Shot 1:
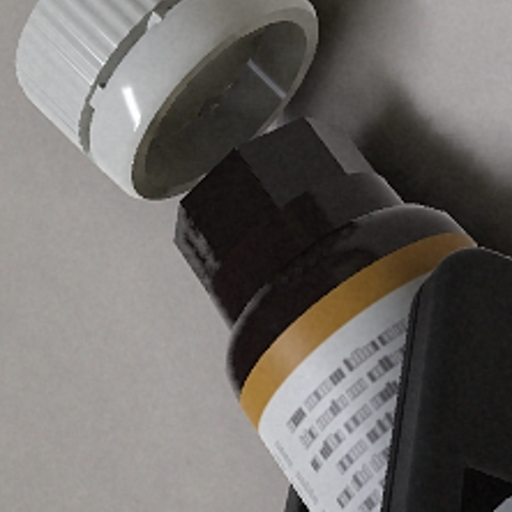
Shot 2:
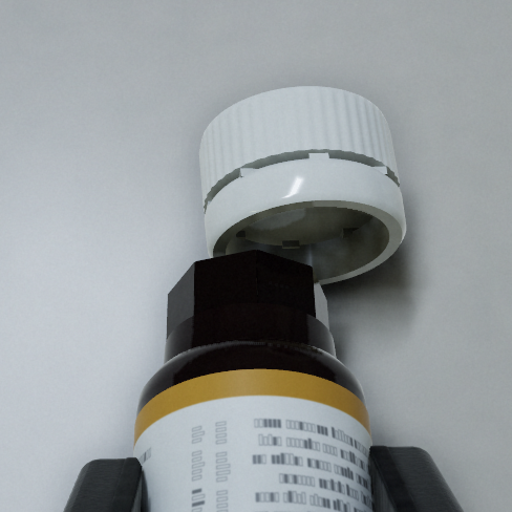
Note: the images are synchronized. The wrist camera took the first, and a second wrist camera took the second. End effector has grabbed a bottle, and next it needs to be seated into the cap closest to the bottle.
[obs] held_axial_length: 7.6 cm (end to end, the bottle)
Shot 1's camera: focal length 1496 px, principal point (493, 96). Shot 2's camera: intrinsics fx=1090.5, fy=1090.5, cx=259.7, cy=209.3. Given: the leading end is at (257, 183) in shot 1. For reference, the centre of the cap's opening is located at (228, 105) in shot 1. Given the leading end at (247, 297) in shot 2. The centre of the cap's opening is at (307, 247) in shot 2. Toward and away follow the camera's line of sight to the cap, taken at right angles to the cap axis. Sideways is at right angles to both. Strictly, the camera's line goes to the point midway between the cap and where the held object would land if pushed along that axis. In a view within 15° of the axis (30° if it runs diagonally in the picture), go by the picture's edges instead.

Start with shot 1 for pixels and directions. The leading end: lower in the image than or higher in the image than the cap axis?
lower
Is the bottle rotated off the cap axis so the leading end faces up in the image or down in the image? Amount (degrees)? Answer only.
up, 10°
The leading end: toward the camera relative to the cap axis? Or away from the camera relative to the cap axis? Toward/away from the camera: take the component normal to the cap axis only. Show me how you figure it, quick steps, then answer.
Shot 1: leading end at (257, 183), cap at (228, 105)
Shot 2: leading end at (247, 297), cap at (307, 247)
Let g be the gap along the axis, d the offset away from shot 1's camera, and s the offset downward in shot 1
s ≈ 3.2 mm
In shot 1 it looks 6.7 mm out along the axis: 0.92 g + 0.38 d - 0.01 s = 6.7
In shot 2 it looks -7.4 mm across the axis (right is positive): -0.78 d - 0.62 s = -7.4
Solving: g = 4.4 mm, d = 6.9 mm
Final answer: away
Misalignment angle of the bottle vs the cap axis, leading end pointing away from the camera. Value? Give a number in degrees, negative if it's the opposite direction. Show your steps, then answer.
If it were straight, the bottle would be seen about 70° from end-on
It's seen about 66° from end-on
Its rear end leans 70 - 66 = 4° toward the camera, so its leading end points away from the camera
Final answer: 4
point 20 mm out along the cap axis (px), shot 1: (393, 258)
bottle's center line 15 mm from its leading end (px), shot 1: (351, 312)
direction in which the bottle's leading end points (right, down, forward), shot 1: [-0.59, -0.72, 0.36]
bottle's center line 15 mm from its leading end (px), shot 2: (251, 416)
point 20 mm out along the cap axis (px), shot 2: (329, 418)
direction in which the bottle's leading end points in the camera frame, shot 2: [-0.04, -0.77, 0.63]
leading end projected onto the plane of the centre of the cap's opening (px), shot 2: (244, 262)
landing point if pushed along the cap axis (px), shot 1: (224, 151)
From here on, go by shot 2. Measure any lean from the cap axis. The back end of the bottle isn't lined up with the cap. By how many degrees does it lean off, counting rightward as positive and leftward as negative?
-2°
